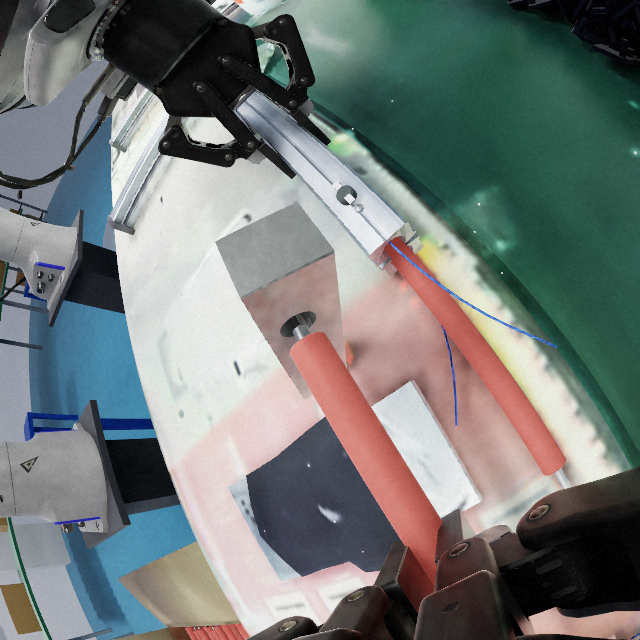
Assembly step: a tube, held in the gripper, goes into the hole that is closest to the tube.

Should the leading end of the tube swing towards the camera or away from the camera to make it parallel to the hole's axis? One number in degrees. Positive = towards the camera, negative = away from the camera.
-5
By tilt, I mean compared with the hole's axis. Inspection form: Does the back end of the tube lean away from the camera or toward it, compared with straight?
The back end leans 5° away from the camera.
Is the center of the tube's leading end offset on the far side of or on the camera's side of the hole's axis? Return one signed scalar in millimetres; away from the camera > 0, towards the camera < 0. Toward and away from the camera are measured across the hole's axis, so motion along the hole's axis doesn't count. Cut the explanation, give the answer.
-4
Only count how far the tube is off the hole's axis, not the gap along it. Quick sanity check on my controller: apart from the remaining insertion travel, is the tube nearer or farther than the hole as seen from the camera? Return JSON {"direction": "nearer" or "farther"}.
{"direction": "nearer"}
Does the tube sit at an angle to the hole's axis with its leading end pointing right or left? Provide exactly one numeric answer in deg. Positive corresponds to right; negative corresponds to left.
-1
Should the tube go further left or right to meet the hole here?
right
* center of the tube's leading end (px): (298,327)
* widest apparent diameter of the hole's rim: 40 px
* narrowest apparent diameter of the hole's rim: 19 px
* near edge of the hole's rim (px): (293,315)
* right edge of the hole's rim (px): (316,314)
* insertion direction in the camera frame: [-0.47, -0.76, 0.45]
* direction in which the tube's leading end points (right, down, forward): [-0.49, -0.79, 0.37]
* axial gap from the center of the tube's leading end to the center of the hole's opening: 3 mm
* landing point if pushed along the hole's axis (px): (294,320)
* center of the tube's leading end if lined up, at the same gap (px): (302,331)
